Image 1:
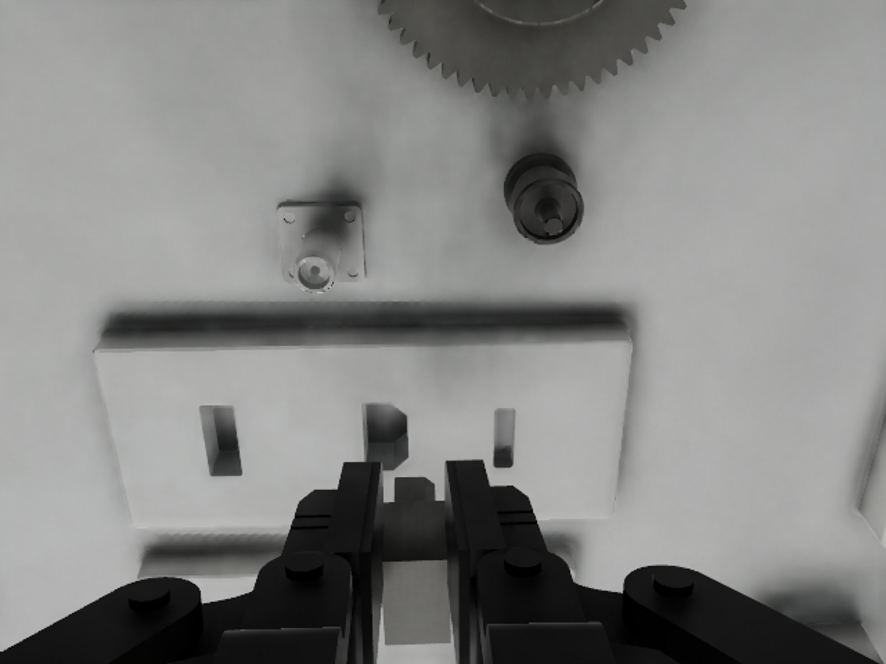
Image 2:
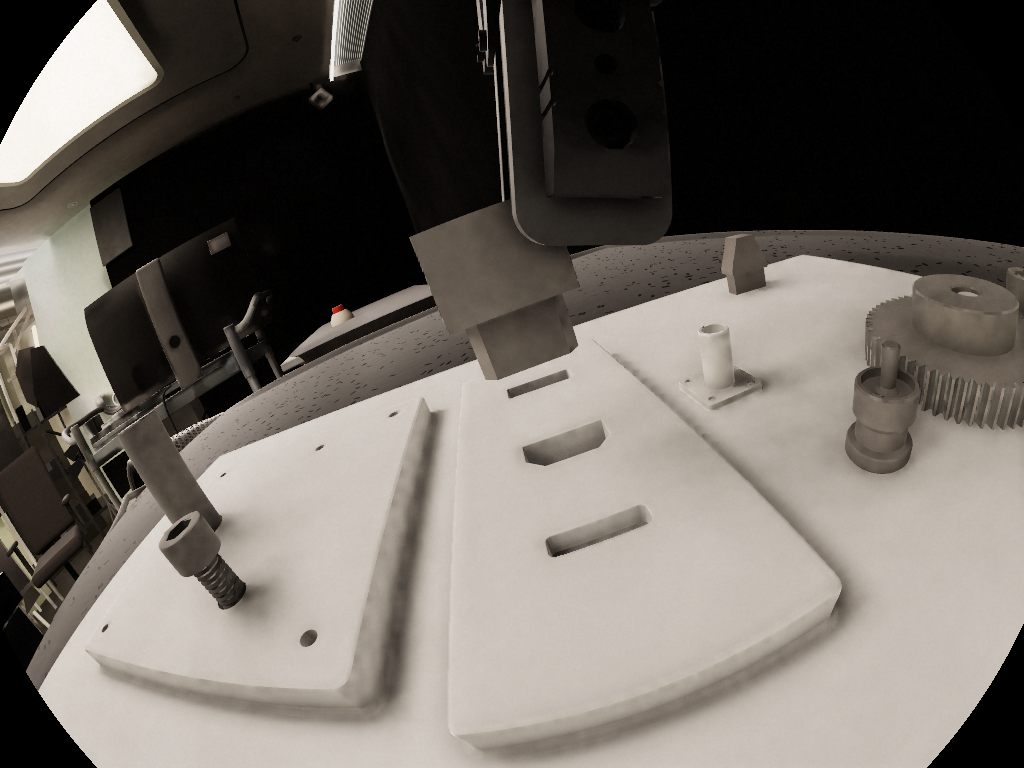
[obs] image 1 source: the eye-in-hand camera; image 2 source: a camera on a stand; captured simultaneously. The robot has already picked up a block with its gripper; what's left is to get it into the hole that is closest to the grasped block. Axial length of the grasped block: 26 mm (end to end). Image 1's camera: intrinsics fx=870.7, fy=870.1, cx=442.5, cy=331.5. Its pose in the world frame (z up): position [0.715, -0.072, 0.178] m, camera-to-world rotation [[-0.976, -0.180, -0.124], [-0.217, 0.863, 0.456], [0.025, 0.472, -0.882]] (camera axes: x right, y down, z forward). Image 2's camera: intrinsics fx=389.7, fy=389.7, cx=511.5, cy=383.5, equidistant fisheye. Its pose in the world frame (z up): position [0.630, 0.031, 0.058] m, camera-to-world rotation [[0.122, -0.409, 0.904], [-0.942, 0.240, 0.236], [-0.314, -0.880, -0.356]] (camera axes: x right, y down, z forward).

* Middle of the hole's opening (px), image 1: [385, 437]
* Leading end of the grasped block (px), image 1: [415, 508]
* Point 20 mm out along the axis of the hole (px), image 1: [382, 493]
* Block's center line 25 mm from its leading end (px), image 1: [416, 600]
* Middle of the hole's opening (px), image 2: [566, 444]
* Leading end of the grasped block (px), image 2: [530, 359]
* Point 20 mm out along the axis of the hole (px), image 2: [539, 357]
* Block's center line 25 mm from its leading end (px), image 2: [478, 218]
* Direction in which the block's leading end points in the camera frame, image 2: [0.34, 0.87, 0.36]
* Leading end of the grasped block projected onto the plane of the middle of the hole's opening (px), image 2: [564, 464]
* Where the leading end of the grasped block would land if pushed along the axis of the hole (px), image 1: [416, 444]
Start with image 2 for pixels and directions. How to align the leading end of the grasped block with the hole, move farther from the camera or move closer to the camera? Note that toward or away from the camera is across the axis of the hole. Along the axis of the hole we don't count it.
Farther
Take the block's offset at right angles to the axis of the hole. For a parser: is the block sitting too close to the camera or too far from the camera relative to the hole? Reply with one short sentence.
It is too close to the camera.
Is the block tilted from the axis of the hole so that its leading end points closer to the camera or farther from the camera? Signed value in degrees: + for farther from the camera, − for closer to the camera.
0
